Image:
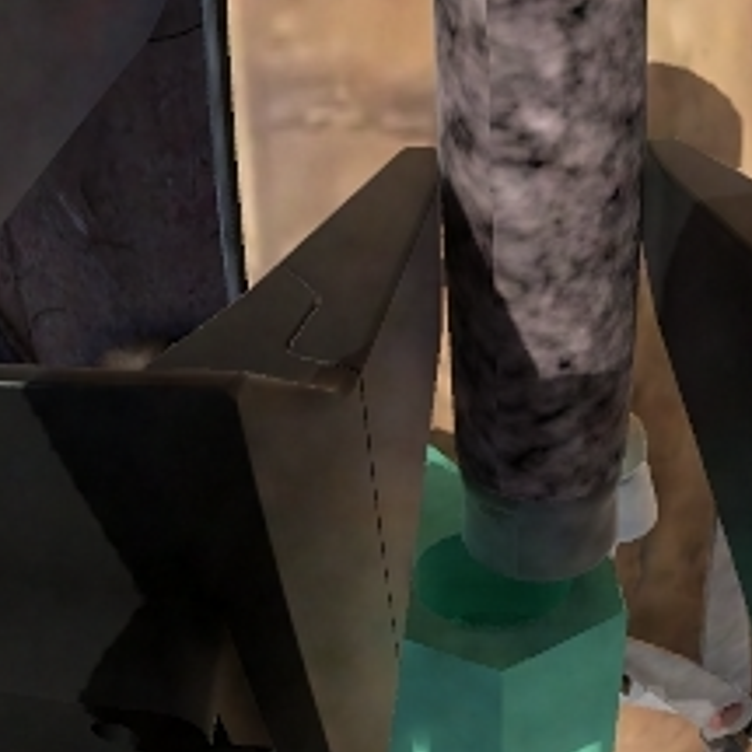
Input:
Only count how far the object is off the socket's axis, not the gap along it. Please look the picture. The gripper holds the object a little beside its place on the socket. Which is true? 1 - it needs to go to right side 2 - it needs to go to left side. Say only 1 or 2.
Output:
2

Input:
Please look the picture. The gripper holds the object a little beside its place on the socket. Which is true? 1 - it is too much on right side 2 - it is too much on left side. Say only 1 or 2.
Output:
1

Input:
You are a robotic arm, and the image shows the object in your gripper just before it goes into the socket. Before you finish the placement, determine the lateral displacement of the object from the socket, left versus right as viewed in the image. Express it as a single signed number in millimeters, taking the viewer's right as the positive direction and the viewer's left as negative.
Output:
+6.8 mm

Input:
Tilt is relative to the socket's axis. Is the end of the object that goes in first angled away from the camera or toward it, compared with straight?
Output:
away

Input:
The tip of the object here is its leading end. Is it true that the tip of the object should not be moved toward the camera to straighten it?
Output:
No

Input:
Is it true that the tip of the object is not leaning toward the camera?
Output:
Yes
